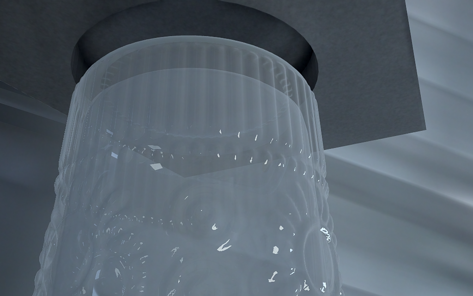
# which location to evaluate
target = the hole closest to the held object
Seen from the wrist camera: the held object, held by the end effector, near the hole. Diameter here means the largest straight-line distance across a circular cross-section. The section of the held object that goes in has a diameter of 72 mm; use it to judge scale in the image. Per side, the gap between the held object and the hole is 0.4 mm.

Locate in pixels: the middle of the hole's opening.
(197, 84)
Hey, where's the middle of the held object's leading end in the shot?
(198, 99)
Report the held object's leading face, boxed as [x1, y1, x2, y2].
[85, 30, 305, 142]
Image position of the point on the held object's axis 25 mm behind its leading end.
(196, 176)
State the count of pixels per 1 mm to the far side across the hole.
1.7
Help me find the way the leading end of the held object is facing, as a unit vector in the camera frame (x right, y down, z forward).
[-0.01, -0.92, 0.39]
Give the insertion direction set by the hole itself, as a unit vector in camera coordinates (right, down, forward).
[-0.03, -0.92, 0.40]
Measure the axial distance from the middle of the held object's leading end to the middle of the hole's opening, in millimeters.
3.4
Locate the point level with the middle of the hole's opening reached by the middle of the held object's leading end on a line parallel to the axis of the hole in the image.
(198, 90)
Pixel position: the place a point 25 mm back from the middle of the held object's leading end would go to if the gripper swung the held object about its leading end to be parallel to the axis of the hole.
(197, 175)
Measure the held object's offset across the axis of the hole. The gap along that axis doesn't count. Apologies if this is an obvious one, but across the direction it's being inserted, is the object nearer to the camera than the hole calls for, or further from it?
further
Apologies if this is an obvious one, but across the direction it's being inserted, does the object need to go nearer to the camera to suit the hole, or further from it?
nearer
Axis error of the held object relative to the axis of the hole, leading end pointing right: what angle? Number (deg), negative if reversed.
1
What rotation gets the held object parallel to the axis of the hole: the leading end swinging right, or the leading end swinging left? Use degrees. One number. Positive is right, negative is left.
-1
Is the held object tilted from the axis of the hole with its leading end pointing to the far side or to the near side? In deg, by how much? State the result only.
1° to the near side
